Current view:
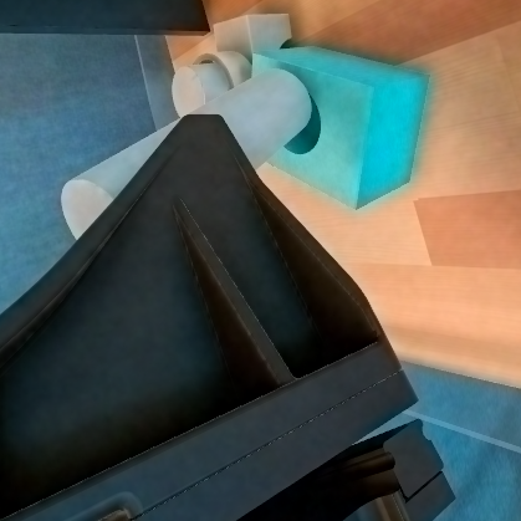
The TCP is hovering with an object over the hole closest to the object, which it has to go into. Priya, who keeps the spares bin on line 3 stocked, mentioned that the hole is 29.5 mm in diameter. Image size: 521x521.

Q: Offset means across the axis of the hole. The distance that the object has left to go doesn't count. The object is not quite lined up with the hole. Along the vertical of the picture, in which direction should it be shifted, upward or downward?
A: Downward
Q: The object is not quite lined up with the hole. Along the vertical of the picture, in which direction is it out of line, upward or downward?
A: Upward
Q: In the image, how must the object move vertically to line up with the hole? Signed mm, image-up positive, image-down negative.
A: -8 mm
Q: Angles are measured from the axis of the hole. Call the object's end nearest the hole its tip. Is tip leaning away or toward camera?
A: away
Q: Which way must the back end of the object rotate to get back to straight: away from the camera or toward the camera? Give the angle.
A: Away from the camera, 12°
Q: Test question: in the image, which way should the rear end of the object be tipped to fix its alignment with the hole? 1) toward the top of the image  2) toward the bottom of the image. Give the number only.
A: 1
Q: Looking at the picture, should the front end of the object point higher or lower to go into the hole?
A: lower
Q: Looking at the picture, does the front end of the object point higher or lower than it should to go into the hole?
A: higher
